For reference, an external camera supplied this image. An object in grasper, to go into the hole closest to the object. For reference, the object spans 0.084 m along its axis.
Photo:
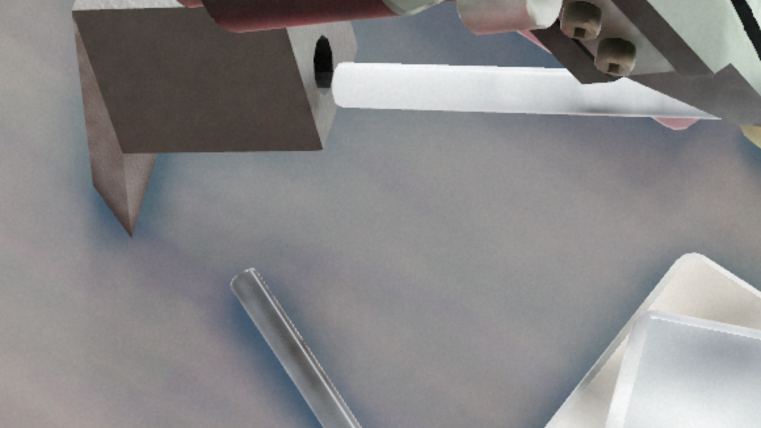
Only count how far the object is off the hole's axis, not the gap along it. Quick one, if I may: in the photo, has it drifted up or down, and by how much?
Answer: Down, 3 mm

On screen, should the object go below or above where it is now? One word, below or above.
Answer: above

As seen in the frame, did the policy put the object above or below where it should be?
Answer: Below

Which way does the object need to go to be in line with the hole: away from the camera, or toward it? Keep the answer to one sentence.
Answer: It needs to go away from the camera.

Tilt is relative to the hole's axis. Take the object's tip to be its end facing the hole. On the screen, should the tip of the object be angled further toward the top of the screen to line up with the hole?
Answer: No

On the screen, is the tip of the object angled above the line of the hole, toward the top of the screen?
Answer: Yes

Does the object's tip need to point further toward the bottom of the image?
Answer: Yes
